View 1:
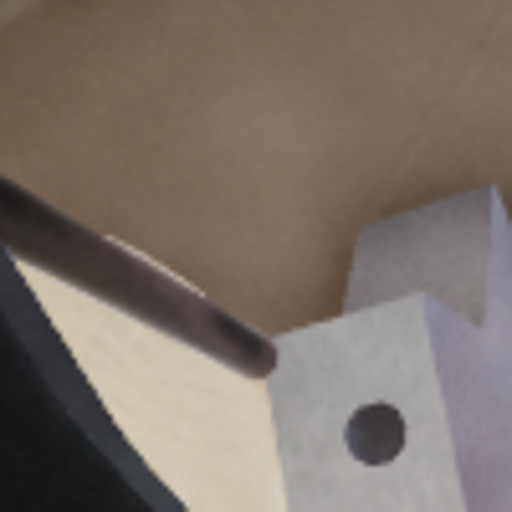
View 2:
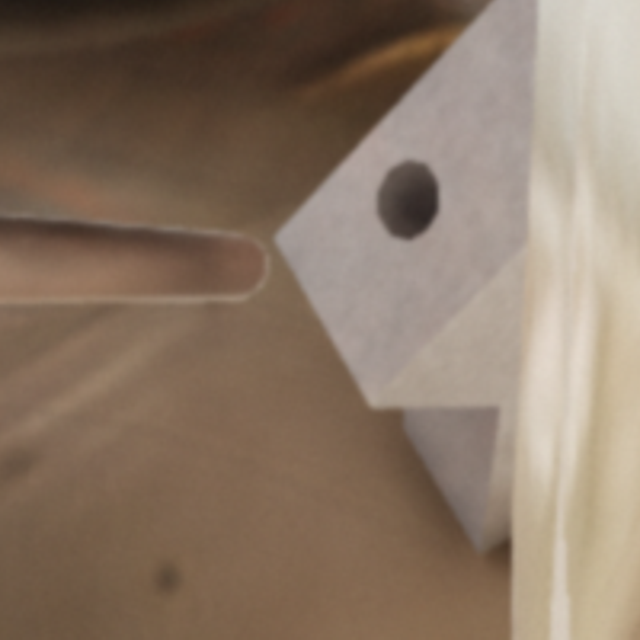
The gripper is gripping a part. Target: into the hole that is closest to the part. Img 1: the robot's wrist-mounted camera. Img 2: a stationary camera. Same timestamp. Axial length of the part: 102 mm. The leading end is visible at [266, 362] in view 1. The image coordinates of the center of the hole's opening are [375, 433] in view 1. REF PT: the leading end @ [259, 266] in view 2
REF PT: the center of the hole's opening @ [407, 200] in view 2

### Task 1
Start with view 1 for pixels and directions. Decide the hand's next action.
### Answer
Tilt the part's back end 5.7° closer to the camera, pivoting on its leading end. Move the part 2.0 mm down in the image and 7.3 mm closer to the camera. Then push it straight in.
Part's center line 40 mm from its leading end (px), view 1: [51, 250]
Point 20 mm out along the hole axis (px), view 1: [302, 401]
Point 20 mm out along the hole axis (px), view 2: [247, 159]
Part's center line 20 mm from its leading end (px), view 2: [19, 267]
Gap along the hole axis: 16.1 mm
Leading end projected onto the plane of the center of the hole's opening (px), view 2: [388, 284]
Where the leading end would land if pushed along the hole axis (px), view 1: [326, 390]
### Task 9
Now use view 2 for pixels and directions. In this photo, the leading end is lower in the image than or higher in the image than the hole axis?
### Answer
Lower
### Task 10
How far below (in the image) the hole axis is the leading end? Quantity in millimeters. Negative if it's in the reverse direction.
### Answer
+7.6
